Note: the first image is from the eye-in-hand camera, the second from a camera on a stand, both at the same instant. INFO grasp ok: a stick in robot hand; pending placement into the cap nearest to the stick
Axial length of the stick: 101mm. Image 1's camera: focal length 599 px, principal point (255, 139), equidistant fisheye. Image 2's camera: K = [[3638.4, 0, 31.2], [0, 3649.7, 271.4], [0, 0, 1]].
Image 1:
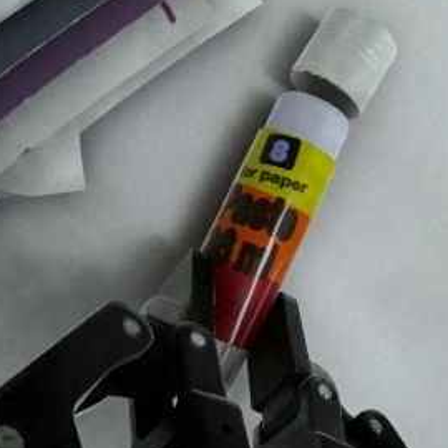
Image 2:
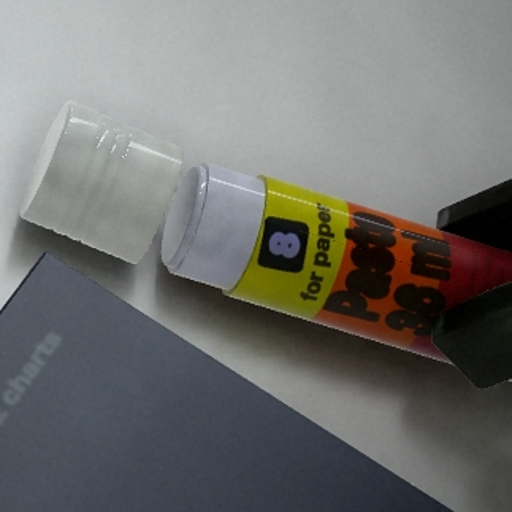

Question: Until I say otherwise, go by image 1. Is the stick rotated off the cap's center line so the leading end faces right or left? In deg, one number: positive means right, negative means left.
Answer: -6.7
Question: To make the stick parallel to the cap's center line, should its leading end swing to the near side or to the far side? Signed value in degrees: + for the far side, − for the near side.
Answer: +1.4
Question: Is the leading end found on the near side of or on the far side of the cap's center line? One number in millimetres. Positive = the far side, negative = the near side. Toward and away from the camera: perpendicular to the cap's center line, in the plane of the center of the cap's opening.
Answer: 0
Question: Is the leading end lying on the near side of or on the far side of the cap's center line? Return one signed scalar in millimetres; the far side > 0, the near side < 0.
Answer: 0
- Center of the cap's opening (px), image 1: (323, 95)
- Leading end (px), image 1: (316, 108)
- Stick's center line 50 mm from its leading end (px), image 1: (254, 239)
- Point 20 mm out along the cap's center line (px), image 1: (294, 142)
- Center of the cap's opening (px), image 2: (158, 206)
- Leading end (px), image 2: (179, 214)
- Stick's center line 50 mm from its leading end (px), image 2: (378, 276)
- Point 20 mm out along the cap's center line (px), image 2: (237, 239)
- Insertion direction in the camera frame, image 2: [-0.92, -0.38, -0.12]
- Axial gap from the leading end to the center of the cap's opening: 5 mm
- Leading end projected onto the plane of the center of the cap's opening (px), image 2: (158, 206)
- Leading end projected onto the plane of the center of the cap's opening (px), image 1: (324, 96)
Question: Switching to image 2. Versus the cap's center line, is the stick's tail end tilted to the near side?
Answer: No
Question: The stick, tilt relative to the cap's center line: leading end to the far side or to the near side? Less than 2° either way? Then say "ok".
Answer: Near side
